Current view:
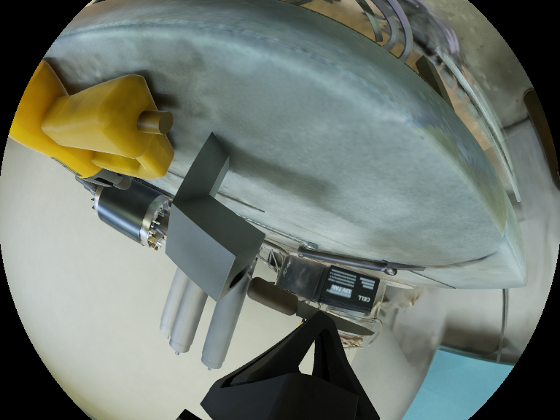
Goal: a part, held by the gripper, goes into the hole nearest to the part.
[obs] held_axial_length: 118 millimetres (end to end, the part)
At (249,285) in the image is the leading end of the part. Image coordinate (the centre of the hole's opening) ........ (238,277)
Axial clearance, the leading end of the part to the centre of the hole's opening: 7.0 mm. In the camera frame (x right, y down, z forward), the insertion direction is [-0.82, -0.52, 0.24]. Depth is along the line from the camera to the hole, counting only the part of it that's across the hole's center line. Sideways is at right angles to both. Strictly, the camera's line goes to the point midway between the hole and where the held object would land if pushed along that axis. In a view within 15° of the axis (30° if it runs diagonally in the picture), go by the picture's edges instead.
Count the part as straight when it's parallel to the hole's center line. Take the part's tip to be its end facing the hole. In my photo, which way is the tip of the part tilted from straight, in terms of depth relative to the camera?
Toward the camera
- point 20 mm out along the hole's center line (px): (267,298)
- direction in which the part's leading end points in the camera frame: [-0.83, -0.53, -0.18]
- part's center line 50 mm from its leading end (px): (316,315)
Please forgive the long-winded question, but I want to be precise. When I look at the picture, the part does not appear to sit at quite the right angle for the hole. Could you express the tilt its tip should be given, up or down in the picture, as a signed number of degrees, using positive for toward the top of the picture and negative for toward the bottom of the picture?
+9°
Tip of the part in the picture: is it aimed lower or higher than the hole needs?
lower
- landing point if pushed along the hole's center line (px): (239,277)
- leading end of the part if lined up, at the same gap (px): (248,284)
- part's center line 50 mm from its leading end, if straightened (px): (322,332)
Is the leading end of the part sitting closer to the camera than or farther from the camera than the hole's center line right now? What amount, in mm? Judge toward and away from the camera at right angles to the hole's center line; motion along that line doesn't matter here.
Unclear from this view: somewhere between 4.0 mm closer and 8.0 mm farther. A closer look or another angle would help.
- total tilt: 24°
